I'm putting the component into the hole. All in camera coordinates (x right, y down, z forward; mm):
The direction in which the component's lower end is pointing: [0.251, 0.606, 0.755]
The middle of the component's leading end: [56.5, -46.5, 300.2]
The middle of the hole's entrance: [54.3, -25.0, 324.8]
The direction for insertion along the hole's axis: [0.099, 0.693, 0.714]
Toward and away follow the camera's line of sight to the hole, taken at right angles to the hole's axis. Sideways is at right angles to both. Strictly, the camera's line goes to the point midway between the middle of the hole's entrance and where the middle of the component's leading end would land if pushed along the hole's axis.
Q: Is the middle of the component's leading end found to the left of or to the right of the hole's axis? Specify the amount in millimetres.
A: 5.6 mm right

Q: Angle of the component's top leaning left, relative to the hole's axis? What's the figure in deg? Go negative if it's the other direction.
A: 8

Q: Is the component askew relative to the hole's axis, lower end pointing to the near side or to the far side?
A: Far side

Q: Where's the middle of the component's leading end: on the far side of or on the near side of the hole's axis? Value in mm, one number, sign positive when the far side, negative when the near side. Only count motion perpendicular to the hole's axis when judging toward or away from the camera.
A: -0.9
